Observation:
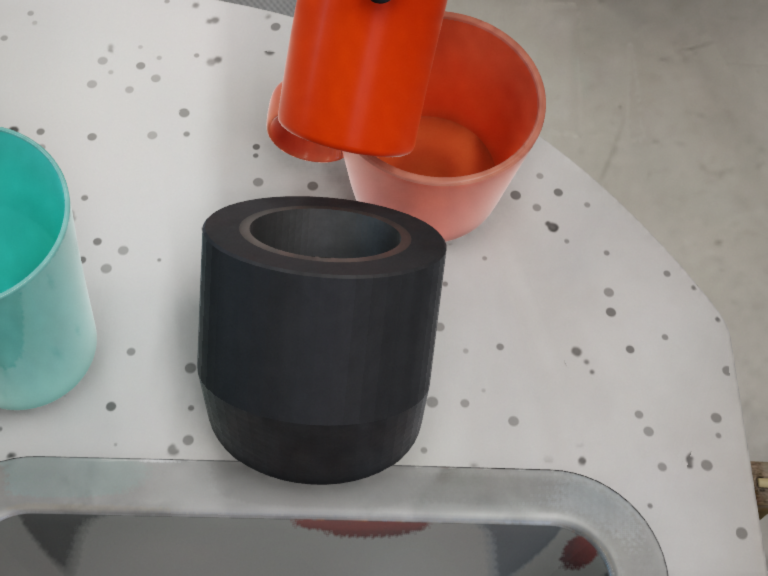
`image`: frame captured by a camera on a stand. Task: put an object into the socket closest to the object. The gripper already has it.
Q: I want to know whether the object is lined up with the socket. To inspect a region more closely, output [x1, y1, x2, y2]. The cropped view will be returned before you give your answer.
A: [150, 0, 530, 380]
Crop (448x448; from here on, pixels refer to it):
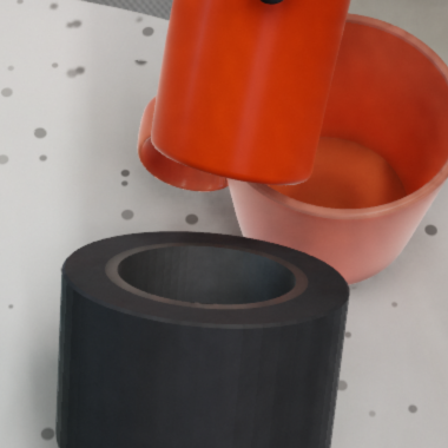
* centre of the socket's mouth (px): [207, 273]
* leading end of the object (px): [230, 161]
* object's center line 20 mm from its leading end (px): [251, 66]
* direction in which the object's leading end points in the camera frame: [-0.23, 0.91, 0.33]
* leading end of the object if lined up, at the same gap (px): [214, 180]
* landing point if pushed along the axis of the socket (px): [222, 249]
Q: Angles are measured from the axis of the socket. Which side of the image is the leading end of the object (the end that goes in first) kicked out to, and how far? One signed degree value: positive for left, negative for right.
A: 8°
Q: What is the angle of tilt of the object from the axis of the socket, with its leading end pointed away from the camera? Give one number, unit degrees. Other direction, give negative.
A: -1
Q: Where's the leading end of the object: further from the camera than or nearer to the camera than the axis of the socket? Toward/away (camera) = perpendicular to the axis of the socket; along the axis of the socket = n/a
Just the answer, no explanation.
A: further
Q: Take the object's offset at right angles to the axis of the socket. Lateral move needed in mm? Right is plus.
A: -2.7 mm
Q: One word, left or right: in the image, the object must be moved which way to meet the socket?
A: left
